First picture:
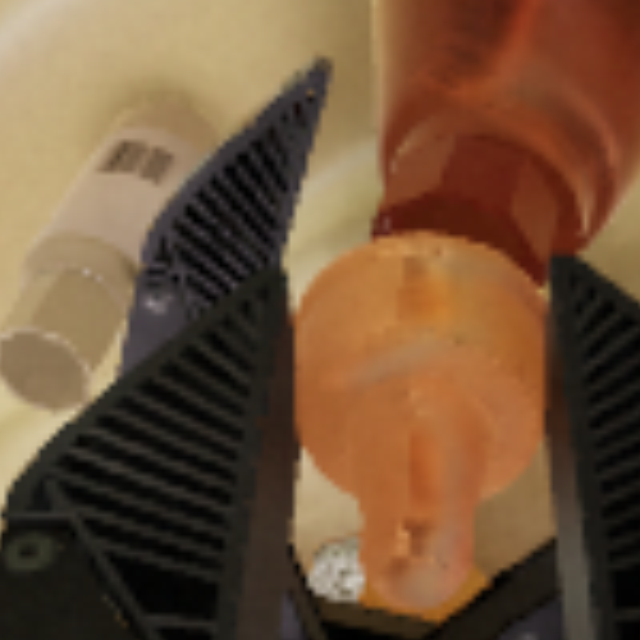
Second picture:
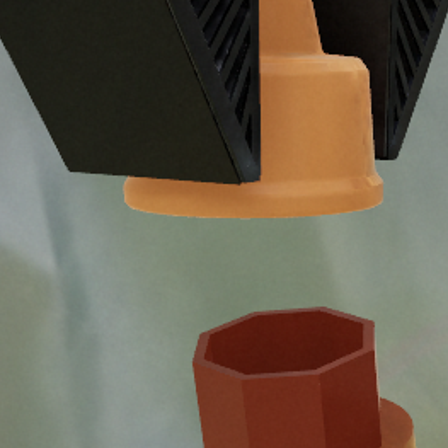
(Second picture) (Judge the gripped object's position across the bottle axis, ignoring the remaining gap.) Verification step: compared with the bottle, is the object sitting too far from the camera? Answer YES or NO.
YES

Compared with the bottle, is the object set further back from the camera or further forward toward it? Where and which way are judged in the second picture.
Further back

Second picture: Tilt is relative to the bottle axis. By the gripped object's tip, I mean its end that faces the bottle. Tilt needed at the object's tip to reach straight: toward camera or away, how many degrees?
Away, 10°

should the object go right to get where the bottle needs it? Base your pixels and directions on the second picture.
yes

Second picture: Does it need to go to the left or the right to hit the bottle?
right

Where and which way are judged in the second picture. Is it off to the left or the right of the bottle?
left

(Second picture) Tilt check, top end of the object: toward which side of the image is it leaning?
Right

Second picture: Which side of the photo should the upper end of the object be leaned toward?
The left.

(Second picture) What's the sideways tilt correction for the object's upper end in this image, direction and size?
Left, 5°
